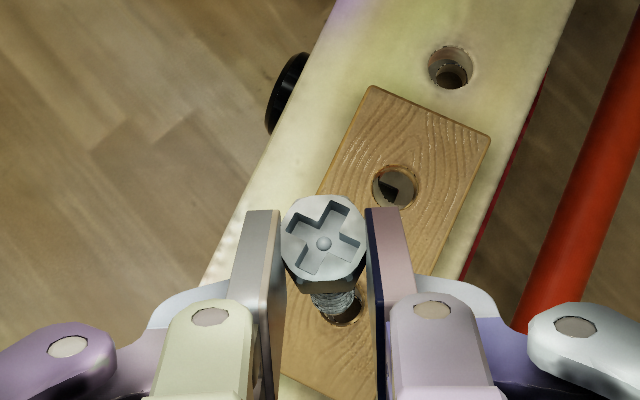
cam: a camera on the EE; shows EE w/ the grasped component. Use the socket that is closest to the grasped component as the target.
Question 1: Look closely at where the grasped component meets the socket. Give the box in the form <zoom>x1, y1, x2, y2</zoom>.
<zoom>290, 220, 400, 330</zoom>
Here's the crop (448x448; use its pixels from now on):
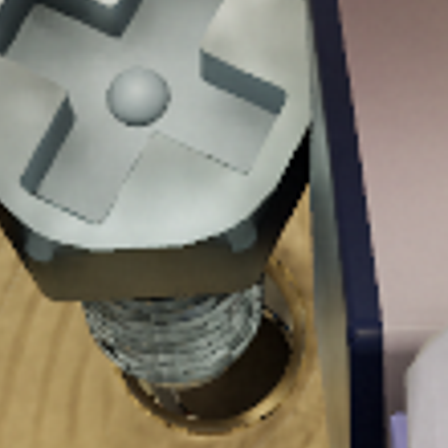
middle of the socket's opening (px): (208, 332)
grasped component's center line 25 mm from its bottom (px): (160, 219)
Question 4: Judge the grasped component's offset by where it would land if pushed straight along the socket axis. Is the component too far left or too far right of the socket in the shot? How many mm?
Left, 1.8 mm
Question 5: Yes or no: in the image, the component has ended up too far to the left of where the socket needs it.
Yes
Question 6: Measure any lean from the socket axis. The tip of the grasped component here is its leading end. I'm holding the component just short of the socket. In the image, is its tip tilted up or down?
Down
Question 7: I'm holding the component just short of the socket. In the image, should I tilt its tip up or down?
Up
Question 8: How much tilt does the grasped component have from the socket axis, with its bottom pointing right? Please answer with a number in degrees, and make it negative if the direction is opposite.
+1.6
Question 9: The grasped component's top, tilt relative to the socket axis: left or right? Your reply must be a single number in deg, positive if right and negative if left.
-1.6
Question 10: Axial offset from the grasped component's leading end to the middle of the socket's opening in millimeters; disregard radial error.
Hard to tell when looking along the axis: probably 9 to 30 mm. A look from the side would settle it.
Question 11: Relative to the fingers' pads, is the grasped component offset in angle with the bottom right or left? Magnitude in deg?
1.4° right
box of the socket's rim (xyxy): [112, 235, 306, 431]
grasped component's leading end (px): (179, 327)
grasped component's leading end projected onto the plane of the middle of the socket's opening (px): (183, 336)
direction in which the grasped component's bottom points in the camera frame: [0.06, 0.38, 0.92]
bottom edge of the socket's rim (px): (208, 432)
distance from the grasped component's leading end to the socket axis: 1.8 mm
